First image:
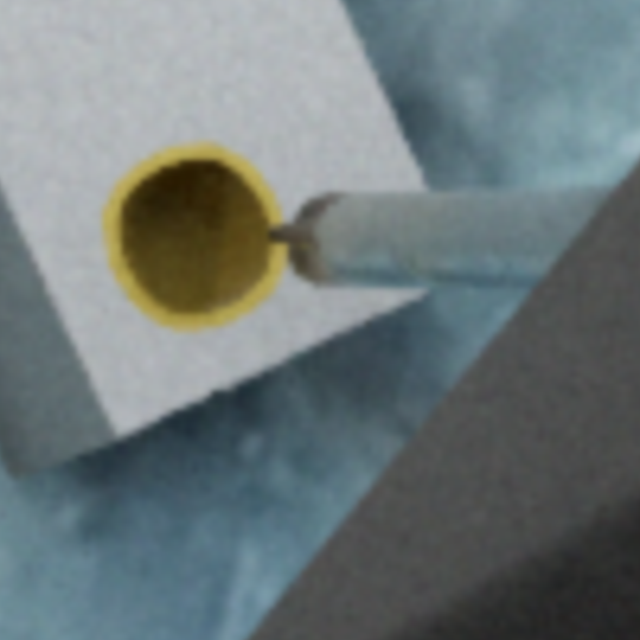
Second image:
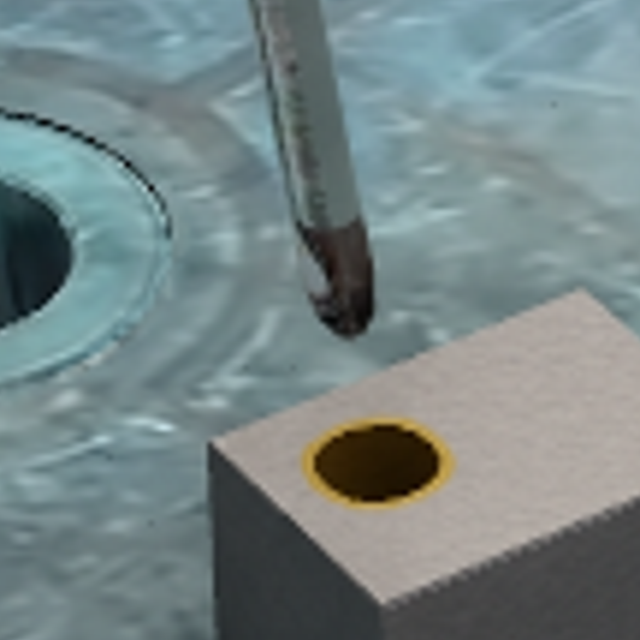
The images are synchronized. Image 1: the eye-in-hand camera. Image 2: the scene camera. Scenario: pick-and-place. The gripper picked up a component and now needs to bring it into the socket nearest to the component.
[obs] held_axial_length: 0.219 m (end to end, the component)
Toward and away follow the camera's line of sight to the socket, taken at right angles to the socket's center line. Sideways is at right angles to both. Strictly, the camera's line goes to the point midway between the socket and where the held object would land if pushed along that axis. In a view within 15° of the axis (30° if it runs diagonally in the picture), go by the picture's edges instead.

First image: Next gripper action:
Tilt the component's back end 8 degrees up in the image, pivoting on its leading end. Move the component 2.8 mm up in the image. Then slide it straight in.
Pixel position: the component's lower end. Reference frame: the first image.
x=292, y=238
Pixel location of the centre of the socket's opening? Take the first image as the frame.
x=195, y=236
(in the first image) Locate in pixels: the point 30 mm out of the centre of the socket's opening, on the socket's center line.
x=322, y=173
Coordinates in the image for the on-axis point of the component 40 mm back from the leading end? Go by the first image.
x=512, y=240
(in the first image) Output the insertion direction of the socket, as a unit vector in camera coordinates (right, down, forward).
[-0.36, 0.16, 0.92]
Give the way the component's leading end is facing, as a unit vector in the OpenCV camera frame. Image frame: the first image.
[-0.40, 0.03, 0.92]
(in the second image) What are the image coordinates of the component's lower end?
x=350, y=335
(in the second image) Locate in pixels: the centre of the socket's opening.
x=377, y=463
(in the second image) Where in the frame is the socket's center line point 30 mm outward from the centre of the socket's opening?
x=366, y=165
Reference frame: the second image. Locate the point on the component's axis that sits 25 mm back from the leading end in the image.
x=302, y=98
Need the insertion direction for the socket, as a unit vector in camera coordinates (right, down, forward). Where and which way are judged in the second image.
[0.00, 0.82, 0.58]
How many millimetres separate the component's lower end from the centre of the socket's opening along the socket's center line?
14.9 mm
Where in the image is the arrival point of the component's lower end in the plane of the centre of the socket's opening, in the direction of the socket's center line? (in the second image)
x=356, y=482
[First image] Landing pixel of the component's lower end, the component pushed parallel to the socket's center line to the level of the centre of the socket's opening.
x=230, y=268
